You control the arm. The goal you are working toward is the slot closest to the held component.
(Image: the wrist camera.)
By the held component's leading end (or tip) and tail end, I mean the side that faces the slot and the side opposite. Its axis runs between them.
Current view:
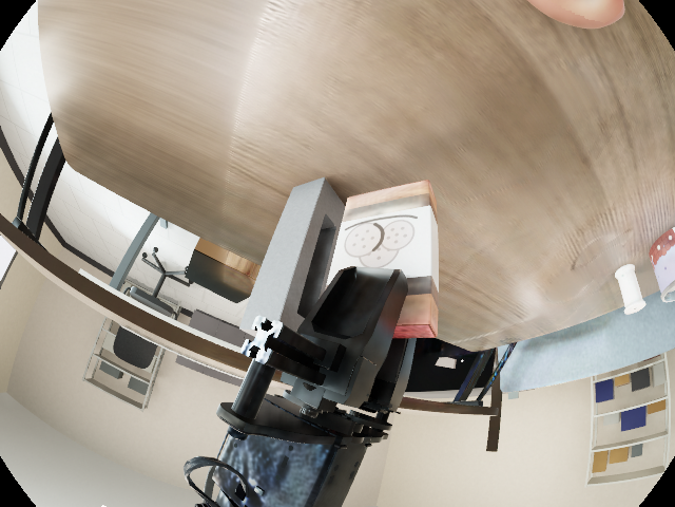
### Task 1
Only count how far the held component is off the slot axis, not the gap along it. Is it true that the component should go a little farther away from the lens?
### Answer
Yes
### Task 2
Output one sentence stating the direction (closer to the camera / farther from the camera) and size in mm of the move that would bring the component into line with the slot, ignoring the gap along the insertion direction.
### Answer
Move it 30.4 mm farther from the camera.
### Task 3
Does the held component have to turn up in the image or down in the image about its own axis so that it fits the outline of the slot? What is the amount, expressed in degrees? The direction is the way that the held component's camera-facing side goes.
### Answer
down, 1 degree
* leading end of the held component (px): [341, 259]
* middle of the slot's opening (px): [319, 264]
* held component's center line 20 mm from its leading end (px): [379, 254]
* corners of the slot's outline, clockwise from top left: [325, 212], [336, 227], [312, 323], [296, 313]
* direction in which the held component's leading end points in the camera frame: [-0.86, 0.12, 0.49]
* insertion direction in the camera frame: [-0.86, 0.13, 0.50]
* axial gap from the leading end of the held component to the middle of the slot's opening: 34.4 mm
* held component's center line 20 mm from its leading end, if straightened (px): [378, 254]
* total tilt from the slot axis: 1 degree
